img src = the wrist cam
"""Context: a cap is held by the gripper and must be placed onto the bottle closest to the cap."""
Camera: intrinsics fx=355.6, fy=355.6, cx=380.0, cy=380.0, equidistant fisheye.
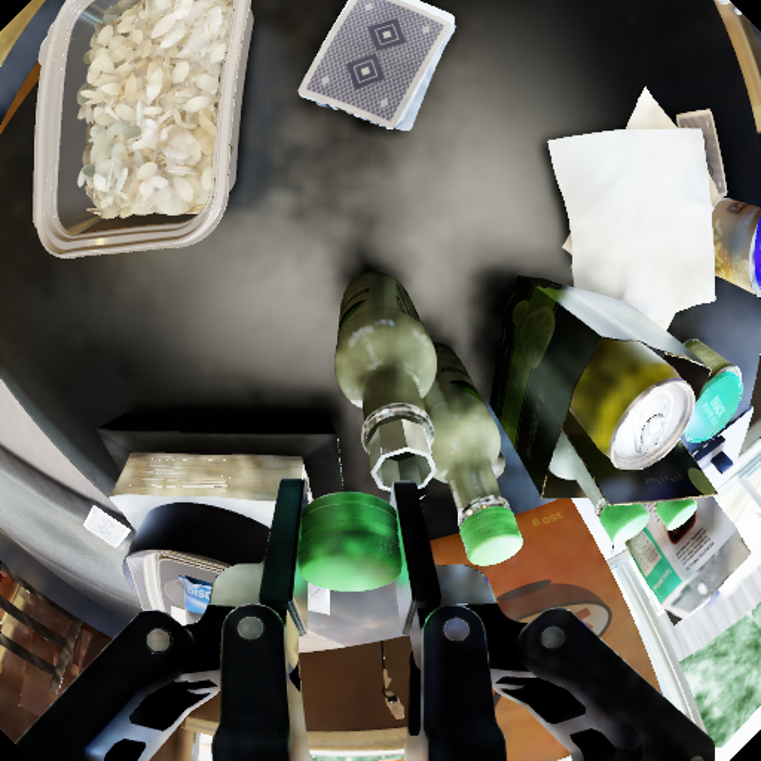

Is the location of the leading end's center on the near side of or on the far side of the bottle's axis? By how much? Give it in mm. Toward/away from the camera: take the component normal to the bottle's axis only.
4 mm to the near side
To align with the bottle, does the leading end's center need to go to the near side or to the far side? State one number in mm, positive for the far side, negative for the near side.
4
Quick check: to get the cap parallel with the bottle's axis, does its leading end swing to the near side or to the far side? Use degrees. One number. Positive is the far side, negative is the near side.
5.1
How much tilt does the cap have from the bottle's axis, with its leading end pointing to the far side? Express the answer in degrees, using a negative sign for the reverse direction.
-5.1
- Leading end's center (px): (349, 516)
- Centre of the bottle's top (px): (404, 472)
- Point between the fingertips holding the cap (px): (348, 501)
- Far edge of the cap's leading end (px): (354, 538)
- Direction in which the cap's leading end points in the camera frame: [-0.06, -0.59, 0.81]
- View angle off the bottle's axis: 46.4 degrees
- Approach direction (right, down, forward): [-0.07, -0.51, 0.85]
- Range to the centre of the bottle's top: 11.1 cm
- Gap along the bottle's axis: 19 mm
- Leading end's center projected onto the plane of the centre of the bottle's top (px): (348, 466)
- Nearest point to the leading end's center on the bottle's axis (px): (412, 520)
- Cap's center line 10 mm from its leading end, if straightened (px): (349, 548)
